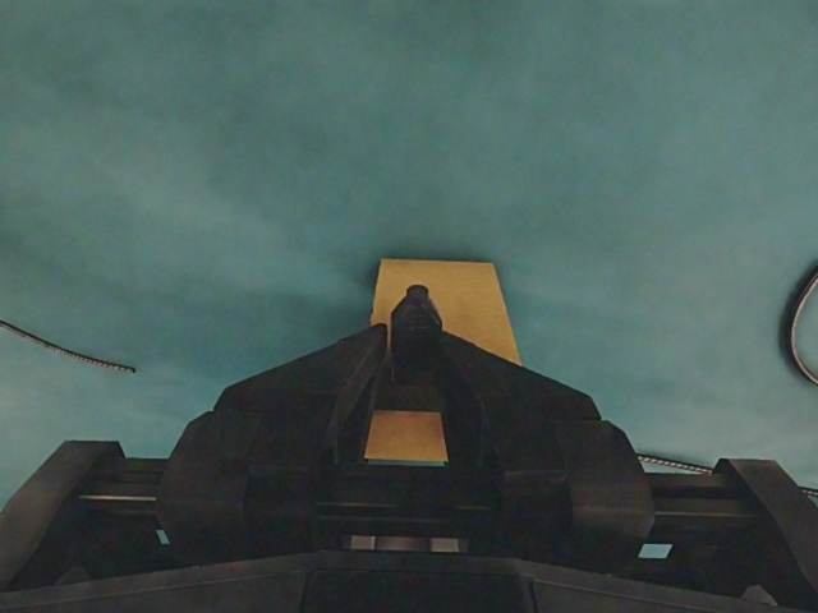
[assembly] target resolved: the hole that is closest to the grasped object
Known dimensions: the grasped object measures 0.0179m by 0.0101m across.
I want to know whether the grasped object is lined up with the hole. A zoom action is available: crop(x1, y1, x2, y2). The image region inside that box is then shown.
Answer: crop(330, 260, 500, 430)
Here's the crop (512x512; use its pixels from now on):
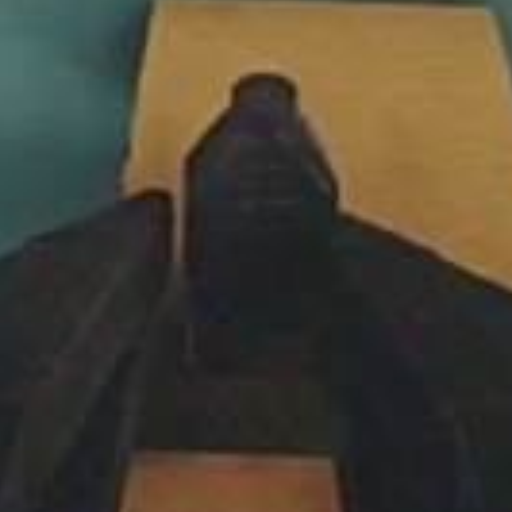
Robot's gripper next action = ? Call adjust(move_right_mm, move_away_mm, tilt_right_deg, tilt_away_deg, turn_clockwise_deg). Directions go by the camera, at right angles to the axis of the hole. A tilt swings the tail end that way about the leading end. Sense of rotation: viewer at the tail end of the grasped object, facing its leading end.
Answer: adjust(3.2, -0.2, 0, 2, 10)
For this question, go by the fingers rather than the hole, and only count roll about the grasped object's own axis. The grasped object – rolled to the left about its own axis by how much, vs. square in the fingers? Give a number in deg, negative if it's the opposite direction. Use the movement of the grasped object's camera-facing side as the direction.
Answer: -10
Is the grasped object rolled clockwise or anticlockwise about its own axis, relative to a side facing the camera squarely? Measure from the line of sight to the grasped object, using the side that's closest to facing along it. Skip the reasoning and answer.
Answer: anticlockwise
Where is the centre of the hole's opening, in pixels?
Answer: (277, 335)
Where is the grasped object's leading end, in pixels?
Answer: (254, 312)
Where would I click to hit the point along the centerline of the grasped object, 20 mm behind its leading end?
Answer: (260, 194)
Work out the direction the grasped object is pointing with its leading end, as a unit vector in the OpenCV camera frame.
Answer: [-0.03, 0.80, 0.60]
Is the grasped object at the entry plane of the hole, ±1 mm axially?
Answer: no
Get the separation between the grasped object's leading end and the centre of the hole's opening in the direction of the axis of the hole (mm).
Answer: 4
